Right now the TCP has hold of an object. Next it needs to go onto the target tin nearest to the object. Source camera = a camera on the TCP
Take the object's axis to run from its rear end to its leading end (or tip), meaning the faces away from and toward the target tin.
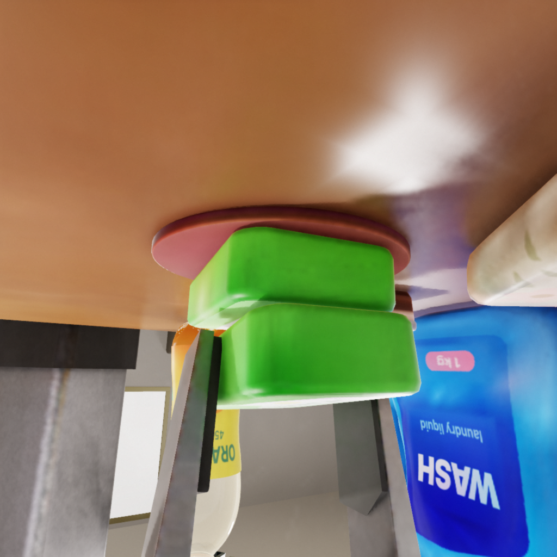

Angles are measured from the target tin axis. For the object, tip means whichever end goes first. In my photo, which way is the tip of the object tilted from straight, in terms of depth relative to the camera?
Away from the camera
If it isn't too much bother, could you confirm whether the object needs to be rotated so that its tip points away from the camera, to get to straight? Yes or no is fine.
No
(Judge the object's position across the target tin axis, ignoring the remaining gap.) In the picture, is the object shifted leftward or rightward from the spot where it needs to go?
It's shifted rightward.
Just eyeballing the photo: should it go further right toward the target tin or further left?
It should go further left.
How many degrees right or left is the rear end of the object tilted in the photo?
3° right.
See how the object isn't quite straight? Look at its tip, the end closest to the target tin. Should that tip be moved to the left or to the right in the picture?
Right
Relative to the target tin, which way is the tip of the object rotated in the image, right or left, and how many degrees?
Left, 3 degrees
